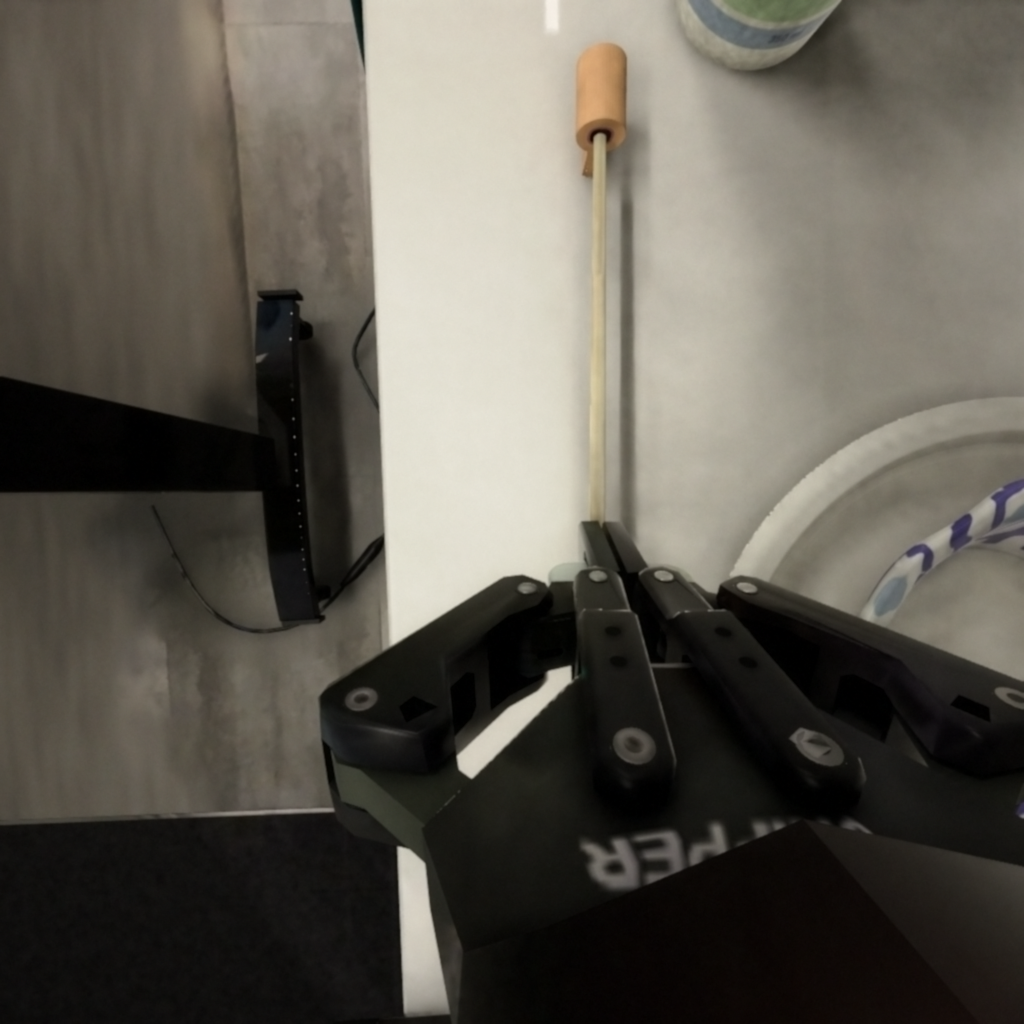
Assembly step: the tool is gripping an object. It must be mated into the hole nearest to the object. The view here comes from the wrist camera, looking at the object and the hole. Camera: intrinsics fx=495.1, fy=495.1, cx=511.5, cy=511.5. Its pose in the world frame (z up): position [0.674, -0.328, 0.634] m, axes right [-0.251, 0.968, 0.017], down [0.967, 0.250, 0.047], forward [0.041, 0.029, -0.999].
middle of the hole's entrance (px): (600, 136)
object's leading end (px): (599, 136)
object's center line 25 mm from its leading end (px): (599, 210)
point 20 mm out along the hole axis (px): (599, 195)
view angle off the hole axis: 55.8°
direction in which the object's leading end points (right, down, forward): [0.00, -1.00, -0.02]
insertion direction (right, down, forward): [0.01, -1.00, -0.05]
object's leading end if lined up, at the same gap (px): (600, 143)
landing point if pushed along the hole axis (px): (600, 129)
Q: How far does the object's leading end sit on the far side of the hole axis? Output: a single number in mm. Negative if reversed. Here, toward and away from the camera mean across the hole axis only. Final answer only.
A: -3.4
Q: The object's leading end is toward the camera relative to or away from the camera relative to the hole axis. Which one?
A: toward
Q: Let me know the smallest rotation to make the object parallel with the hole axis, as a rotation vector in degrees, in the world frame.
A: [0, 2, 0]
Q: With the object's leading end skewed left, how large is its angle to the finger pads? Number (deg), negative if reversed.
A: -0.2
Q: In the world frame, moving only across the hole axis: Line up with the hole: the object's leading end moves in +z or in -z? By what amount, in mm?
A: 3.3 mm -z
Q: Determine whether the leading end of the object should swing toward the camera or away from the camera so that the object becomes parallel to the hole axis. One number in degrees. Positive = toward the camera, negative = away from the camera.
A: 1.7
